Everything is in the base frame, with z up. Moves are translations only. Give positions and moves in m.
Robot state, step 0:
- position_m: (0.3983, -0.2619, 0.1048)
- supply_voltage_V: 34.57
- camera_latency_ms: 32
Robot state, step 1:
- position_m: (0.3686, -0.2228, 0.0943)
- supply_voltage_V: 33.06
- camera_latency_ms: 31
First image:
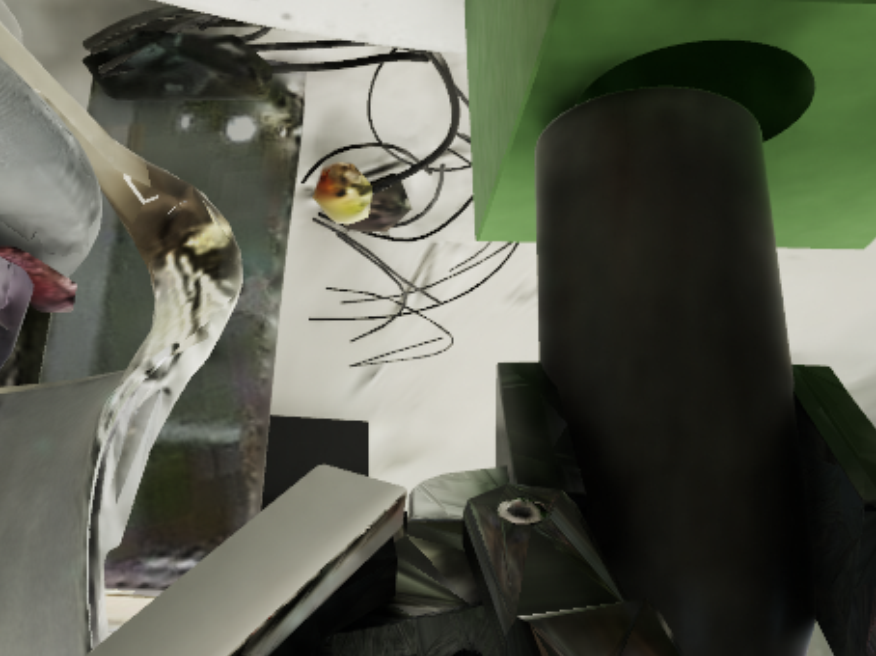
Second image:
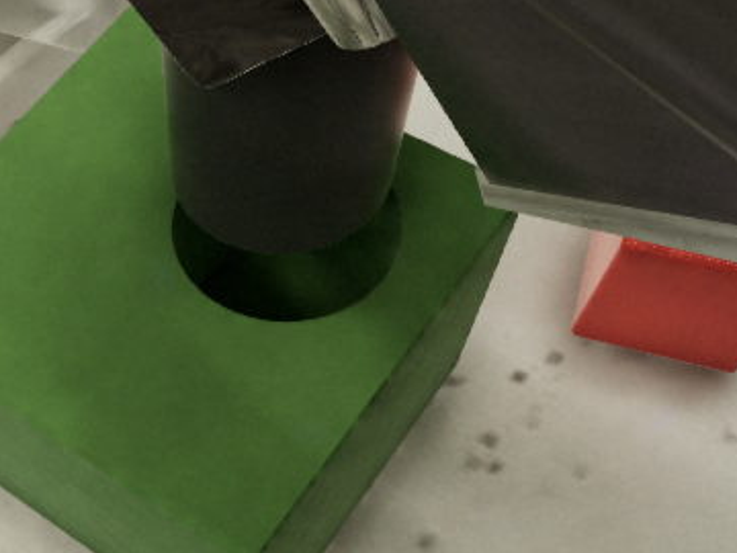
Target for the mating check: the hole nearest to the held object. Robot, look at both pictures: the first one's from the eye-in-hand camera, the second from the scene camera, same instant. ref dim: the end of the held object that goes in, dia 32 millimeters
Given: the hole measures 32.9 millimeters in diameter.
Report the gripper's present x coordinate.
0.3686 m

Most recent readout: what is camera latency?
31 ms

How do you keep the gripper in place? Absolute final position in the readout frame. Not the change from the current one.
(0.3686, -0.2228, 0.0943)
